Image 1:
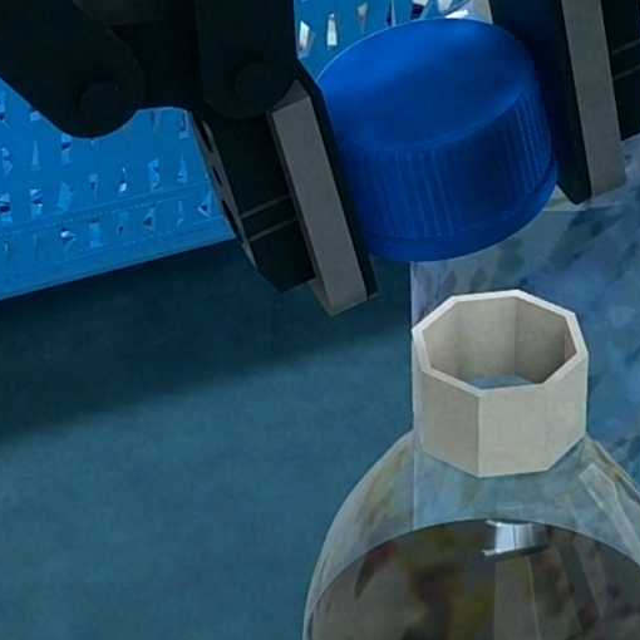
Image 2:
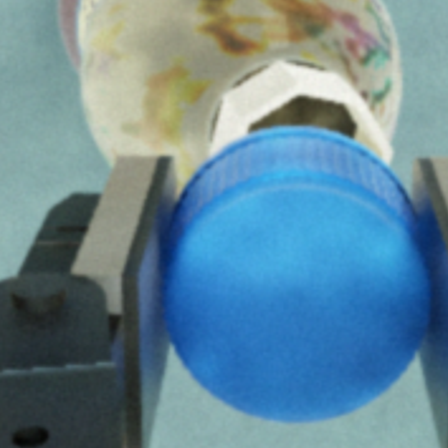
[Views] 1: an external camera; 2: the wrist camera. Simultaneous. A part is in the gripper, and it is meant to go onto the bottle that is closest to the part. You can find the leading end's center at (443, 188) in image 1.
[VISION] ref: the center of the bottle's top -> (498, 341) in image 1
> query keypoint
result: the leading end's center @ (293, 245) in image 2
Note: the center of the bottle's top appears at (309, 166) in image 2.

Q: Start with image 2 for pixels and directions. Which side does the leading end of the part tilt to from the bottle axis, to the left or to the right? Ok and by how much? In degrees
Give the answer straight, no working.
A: right, 11.0°
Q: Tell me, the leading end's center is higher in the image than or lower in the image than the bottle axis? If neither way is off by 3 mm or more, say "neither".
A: neither
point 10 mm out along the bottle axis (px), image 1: (499, 284)
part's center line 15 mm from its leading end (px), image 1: (422, 98)
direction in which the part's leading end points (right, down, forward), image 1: [0.25, 0.73, 0.63]
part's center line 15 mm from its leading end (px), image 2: (296, 293)
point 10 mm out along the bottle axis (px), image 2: (325, 188)
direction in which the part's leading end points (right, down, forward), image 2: [0.00, -0.20, 0.98]
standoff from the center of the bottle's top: 28.8 mm
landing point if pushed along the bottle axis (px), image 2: (251, 173)
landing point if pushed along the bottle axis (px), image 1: (444, 358)
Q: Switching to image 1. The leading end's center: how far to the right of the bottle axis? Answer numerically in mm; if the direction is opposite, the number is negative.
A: -7.5
